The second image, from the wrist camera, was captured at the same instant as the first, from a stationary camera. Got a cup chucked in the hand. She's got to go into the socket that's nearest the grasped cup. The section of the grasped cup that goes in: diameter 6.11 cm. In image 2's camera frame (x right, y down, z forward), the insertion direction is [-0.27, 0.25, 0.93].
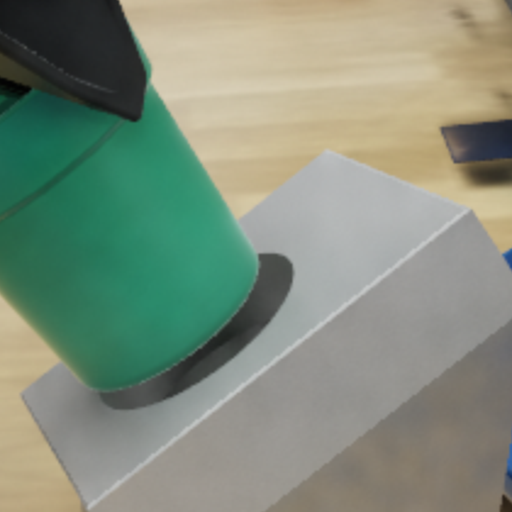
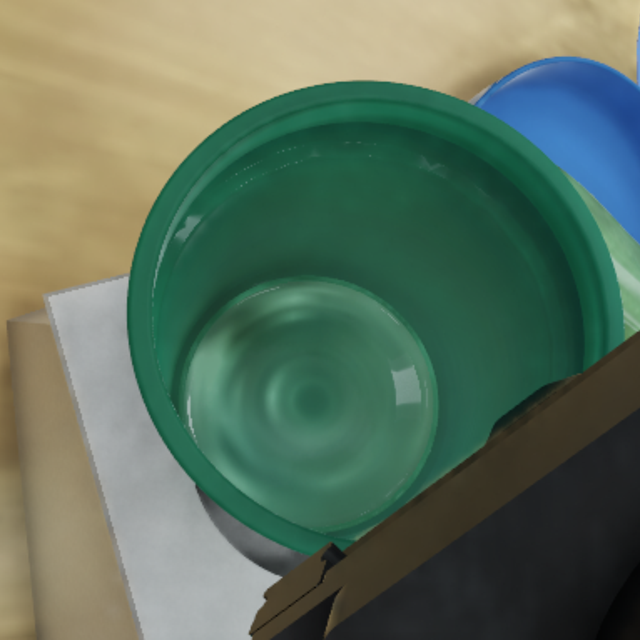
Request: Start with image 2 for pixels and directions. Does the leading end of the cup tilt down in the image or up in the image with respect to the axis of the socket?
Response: down
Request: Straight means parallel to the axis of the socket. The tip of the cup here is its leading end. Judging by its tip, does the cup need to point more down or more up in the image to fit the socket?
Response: up
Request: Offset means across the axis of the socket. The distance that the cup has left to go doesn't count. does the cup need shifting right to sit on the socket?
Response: yes
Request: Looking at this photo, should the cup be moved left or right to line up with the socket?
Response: It should be moved right.
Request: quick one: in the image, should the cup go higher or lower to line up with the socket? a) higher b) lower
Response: b
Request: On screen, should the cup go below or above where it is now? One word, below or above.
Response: below
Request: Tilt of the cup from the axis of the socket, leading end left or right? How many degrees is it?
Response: 1° right
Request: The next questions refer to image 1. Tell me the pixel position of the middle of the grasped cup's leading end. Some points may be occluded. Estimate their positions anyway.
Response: (174, 325)
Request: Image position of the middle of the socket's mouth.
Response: (193, 329)
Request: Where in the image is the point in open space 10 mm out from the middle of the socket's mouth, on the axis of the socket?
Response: (172, 301)
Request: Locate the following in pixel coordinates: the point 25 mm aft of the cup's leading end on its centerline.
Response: (120, 255)
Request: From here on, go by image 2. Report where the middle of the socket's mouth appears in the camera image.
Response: (335, 437)
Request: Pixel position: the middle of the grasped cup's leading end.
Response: (311, 402)
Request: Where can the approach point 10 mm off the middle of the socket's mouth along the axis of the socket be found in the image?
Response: (344, 431)
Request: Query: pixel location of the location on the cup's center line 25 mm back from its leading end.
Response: (330, 379)
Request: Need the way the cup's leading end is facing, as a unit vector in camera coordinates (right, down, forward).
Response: [-0.26, 0.27, 0.93]
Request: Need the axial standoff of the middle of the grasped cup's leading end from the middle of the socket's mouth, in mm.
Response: 0.9
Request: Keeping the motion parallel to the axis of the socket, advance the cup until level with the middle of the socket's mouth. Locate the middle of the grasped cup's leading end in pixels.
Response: (311, 402)
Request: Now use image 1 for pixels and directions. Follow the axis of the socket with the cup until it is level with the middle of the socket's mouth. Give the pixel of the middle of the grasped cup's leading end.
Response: (176, 327)
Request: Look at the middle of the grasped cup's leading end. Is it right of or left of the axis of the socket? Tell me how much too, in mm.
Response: 3.3 mm left
